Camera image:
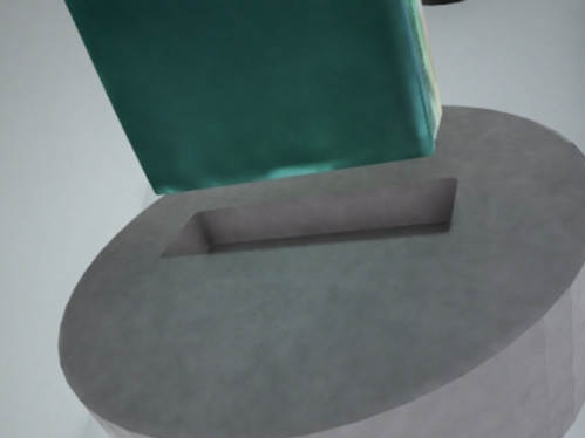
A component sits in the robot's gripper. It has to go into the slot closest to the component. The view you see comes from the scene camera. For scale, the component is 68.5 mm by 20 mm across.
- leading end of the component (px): (290, 159)
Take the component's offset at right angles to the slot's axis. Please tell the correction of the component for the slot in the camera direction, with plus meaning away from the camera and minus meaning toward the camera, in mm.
-10 mm
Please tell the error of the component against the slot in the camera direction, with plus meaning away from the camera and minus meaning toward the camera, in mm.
+10 mm
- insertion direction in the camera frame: [0.32, 0.77, 0.55]
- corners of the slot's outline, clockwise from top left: (195, 212), (458, 176), (449, 232), (158, 258)
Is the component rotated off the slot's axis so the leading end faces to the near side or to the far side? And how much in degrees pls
near side, 0.3°
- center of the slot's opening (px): (298, 220)
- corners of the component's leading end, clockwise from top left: (190, 161), (444, 116), (433, 157), (155, 198)
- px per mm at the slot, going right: 4.3
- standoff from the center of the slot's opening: 11 mm
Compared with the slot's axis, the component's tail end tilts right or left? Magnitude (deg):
right, 0.9°
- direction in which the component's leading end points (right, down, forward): [0.31, 0.78, 0.55]
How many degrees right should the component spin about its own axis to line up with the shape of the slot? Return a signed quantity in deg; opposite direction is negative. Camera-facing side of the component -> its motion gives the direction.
-0.2
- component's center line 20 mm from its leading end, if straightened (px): (261, 76)
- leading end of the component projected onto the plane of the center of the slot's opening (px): (303, 197)
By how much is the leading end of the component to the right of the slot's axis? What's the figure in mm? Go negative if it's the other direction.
3
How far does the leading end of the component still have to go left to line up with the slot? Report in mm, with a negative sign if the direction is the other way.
3
